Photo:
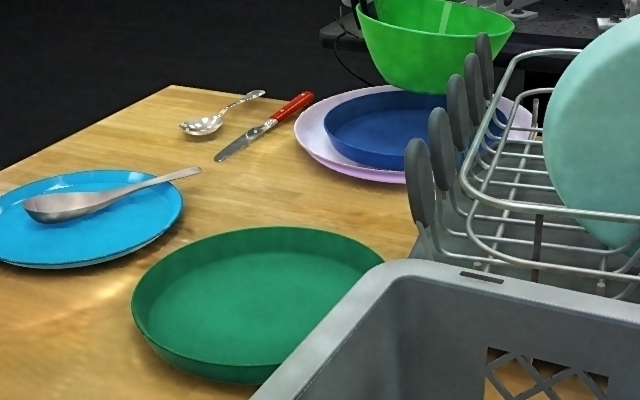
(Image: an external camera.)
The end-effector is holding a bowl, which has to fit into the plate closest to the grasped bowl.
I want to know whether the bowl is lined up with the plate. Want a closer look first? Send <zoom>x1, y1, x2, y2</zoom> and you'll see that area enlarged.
<zoom>260, 0, 640, 380</zoom>
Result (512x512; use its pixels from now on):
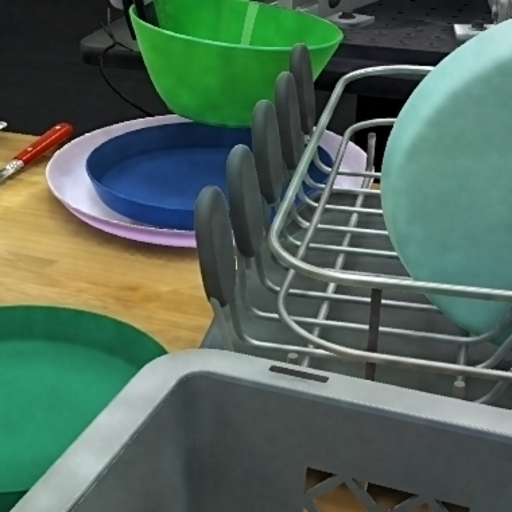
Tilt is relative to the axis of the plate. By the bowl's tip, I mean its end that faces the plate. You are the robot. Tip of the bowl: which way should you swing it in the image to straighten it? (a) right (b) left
a
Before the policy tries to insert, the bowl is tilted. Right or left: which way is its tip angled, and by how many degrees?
Left, 7 degrees
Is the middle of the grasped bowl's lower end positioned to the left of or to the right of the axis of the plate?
Right
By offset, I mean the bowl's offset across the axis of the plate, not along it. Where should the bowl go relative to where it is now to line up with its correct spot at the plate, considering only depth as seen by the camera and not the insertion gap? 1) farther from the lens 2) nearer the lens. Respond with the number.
2
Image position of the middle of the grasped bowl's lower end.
(222, 110)
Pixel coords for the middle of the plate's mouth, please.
(208, 162)
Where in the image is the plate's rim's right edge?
(332, 162)
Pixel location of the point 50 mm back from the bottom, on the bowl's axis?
(231, 45)
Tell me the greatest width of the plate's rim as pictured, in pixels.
243 px
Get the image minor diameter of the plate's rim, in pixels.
86 px
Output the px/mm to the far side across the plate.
0.5
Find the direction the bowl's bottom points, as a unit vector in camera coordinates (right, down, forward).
[-0.09, 0.91, 0.41]
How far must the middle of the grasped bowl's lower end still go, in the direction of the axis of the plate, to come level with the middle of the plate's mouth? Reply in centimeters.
2.97 cm
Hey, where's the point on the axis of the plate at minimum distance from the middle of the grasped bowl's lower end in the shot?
(209, 124)
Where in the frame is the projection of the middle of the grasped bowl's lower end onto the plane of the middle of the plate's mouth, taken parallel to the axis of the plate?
(221, 146)
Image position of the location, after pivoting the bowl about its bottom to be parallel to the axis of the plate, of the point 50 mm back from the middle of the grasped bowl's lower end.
(223, 46)
